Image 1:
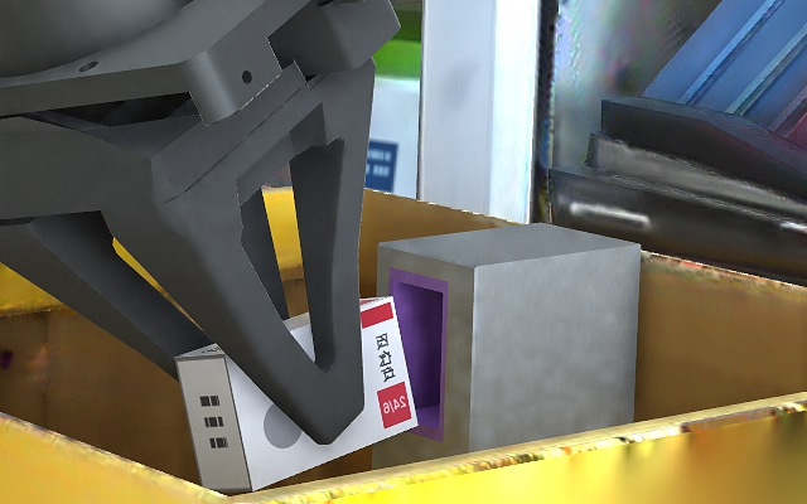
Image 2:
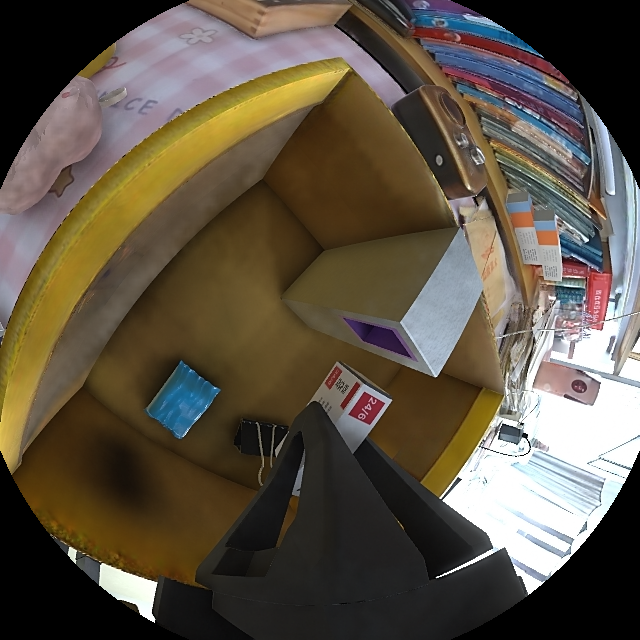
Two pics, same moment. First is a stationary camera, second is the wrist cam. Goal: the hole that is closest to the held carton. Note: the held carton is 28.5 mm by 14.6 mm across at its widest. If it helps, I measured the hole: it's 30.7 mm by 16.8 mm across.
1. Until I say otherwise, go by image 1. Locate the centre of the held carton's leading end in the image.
[383, 361]

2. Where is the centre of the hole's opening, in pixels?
[416, 354]

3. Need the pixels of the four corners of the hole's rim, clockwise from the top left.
[393, 280], [443, 292], [439, 429], [389, 414]

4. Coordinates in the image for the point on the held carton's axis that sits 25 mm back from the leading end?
[306, 389]

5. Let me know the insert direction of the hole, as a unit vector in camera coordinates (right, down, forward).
[0.76, -0.10, 0.64]

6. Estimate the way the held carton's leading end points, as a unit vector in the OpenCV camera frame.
[0.63, -0.21, 0.75]

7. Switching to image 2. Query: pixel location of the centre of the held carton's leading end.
[363, 377]

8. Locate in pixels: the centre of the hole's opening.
[375, 336]

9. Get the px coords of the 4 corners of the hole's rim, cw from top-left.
[342, 317], [392, 330], [412, 358], [363, 341]

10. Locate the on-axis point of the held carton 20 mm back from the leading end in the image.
[335, 417]

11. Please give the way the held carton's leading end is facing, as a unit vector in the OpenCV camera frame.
[0.55, -0.83, 0.05]

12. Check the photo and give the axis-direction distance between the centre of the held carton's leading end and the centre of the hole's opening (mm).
15.3

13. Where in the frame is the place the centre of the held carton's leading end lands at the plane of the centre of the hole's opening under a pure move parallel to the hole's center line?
[385, 347]

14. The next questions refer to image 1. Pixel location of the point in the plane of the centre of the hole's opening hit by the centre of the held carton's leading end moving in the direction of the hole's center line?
[436, 353]

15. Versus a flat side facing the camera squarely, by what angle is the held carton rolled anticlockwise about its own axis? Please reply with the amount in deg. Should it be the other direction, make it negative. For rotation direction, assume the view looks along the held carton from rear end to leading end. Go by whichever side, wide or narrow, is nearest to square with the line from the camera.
-12

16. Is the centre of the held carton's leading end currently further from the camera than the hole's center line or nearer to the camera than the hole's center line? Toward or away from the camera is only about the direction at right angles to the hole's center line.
Nearer

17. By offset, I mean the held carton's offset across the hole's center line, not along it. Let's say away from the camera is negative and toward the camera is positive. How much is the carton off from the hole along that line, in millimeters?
+7.0 mm

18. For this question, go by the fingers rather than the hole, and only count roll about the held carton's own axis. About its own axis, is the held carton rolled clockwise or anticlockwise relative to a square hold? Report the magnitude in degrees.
1° anticlockwise

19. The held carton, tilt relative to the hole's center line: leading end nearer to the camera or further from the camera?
Further

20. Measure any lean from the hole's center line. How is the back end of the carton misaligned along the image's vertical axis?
Tilted down

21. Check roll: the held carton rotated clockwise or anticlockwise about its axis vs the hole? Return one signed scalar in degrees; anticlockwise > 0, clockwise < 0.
+12

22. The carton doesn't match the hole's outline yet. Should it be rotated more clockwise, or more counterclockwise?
It should be rotated more clockwise.
